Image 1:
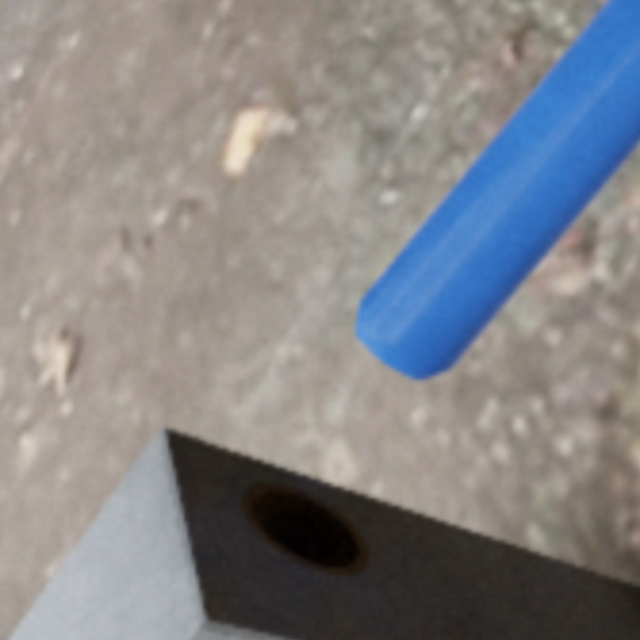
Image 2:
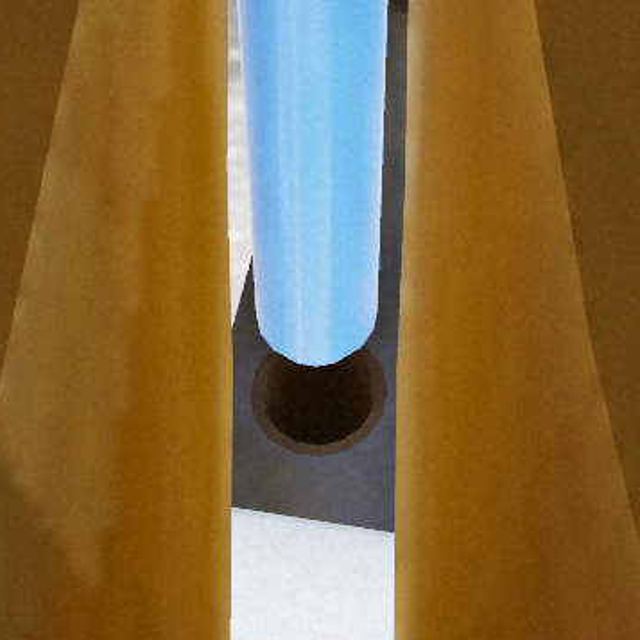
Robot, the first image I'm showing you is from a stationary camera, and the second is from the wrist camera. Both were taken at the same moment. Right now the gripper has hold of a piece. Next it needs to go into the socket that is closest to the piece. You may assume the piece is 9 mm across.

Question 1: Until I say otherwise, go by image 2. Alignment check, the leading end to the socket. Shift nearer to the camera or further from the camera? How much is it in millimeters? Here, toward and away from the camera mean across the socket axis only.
further, 4.0 mm
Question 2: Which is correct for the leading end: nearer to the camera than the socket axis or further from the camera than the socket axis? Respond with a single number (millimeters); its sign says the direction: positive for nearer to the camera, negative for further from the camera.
4.0
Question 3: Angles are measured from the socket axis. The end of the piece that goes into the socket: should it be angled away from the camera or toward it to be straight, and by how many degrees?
Away from the camera, 3.8°
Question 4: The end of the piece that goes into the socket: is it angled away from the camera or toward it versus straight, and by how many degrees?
Toward the camera, 3.8°
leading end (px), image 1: (391, 352)
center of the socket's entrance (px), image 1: (307, 528)
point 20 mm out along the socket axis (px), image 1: (443, 344)
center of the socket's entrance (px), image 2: (319, 391)
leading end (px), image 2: (317, 326)
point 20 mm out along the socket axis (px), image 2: (314, 267)
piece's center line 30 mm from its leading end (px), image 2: (313, 56)
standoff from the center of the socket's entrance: 17.9 mm
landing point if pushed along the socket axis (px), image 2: (320, 434)
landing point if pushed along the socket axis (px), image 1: (267, 522)
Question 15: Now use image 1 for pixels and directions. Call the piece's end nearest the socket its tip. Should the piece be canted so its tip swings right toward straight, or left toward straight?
Right
